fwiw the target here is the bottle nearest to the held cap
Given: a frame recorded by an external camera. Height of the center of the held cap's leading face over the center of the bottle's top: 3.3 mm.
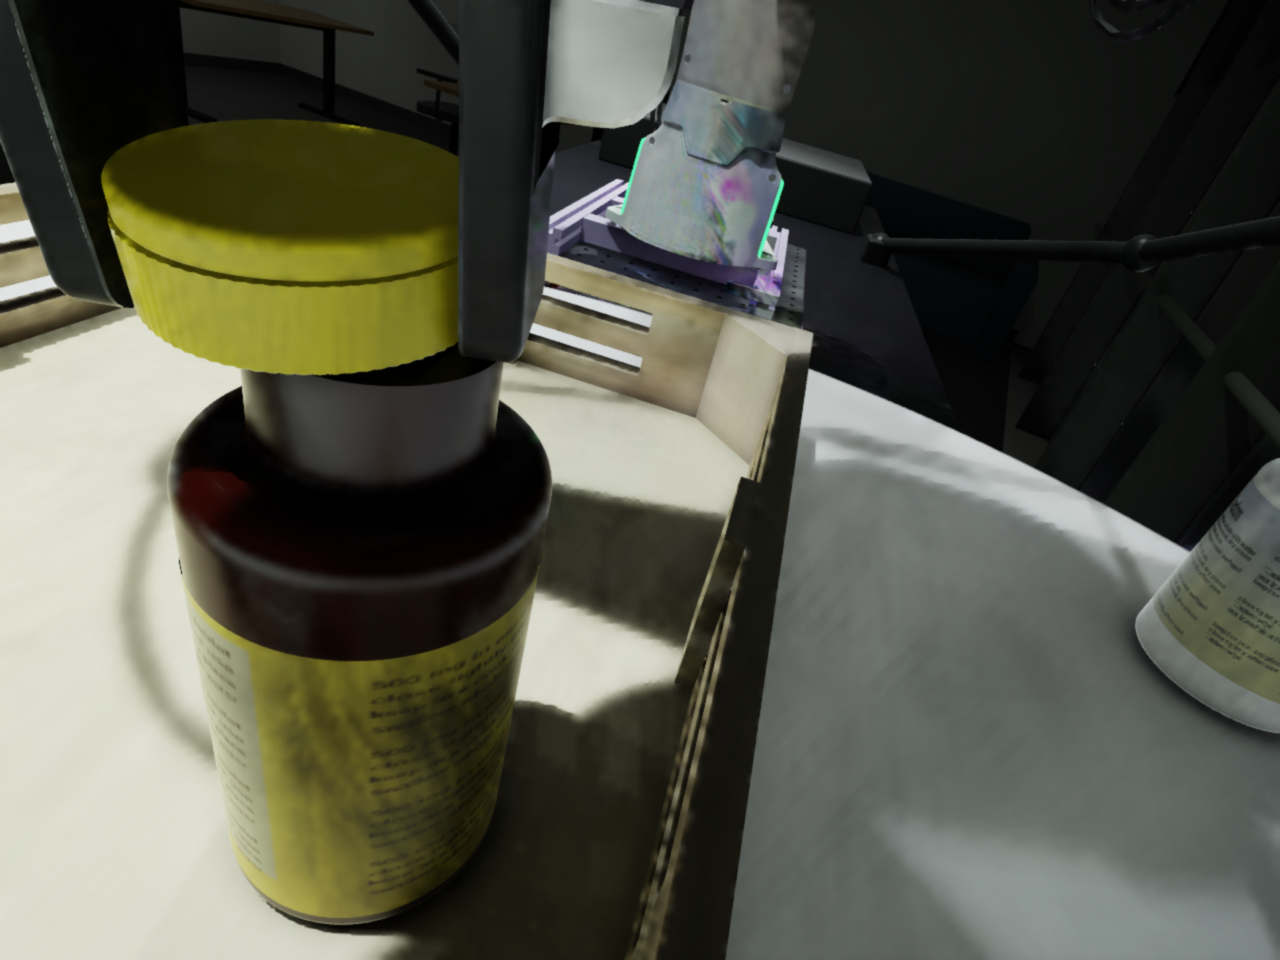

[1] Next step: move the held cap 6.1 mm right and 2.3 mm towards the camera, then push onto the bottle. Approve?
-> No. Tilt the held cap's tail end 5.2 degrees right and 4.6 degrees away from the camera, pivoting on its lower end. Then make that move, and slide it straight on.
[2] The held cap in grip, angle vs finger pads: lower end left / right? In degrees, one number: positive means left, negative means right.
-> -0.4
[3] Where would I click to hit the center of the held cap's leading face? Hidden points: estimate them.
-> (326, 289)
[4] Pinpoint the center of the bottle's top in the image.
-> (379, 325)
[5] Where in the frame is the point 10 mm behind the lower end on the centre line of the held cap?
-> (315, 208)
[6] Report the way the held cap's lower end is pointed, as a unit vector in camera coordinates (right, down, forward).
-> [-0.15, 0.76, 0.63]
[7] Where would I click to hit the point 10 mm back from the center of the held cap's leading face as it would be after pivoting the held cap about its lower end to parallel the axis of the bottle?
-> (324, 207)
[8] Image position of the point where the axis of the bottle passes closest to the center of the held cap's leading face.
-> (379, 300)
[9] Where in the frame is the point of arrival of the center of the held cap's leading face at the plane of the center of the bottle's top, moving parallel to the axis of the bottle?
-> (327, 314)
